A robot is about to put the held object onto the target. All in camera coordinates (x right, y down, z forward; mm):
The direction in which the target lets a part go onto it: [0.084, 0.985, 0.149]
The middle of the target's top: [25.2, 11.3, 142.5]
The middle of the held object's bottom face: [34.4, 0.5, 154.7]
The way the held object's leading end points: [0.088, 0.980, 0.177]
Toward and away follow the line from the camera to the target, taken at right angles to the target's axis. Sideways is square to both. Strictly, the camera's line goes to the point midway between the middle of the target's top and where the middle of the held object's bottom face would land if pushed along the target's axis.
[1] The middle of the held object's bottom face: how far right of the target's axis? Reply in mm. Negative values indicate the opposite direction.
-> 7.2
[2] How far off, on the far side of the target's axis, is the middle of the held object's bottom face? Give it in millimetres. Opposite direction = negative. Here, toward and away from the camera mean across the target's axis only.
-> 15.3
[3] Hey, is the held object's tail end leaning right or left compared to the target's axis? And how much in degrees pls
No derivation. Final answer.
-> 0°
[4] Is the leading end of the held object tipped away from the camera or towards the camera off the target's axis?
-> Away
